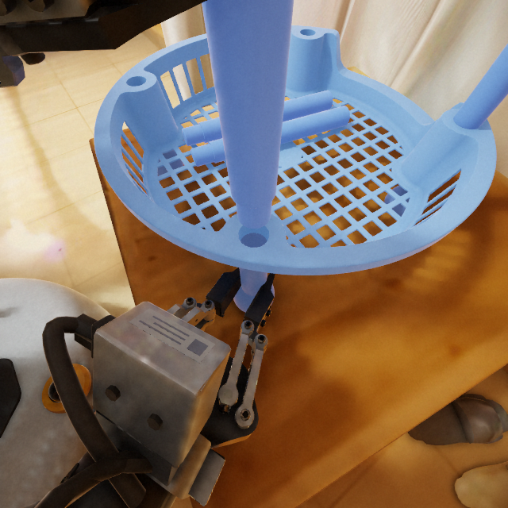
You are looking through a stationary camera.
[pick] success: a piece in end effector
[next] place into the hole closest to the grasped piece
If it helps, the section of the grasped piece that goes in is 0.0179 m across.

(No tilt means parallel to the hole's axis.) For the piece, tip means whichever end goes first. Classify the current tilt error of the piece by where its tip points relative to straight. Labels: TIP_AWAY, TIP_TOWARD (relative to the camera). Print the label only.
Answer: TIP_AWAY
